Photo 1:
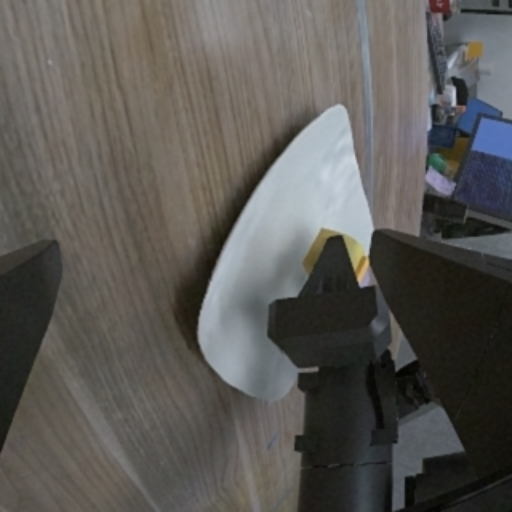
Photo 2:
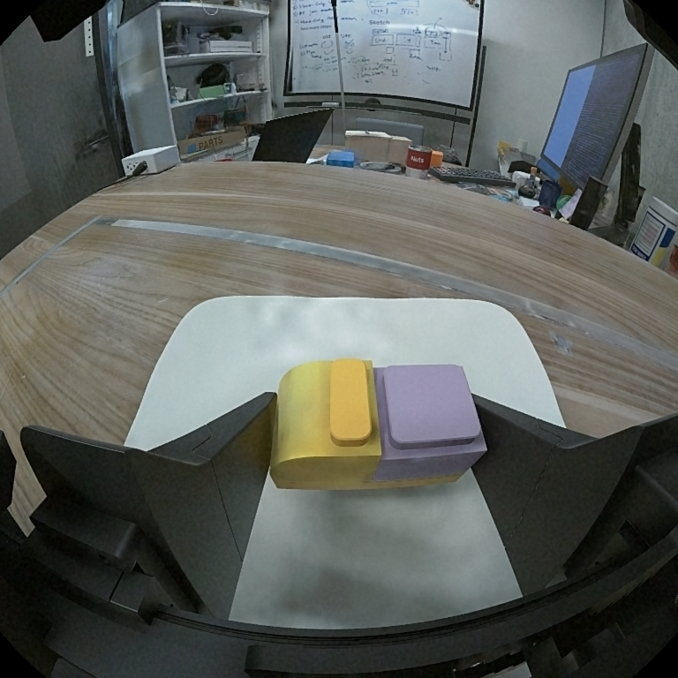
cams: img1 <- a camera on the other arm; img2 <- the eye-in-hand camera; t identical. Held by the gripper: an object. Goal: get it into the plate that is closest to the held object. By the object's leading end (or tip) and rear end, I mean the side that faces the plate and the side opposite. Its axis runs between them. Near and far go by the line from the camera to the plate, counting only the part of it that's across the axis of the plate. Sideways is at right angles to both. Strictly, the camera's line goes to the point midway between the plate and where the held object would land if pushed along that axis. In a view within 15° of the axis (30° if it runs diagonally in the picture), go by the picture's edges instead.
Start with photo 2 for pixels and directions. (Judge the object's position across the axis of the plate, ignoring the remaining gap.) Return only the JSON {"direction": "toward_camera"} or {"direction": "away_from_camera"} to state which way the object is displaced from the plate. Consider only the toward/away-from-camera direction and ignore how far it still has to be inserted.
{"direction": "away_from_camera"}
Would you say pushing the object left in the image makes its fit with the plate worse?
No
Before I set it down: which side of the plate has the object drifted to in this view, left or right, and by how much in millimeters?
Right, 2 millimeters
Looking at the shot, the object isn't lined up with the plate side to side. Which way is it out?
Right
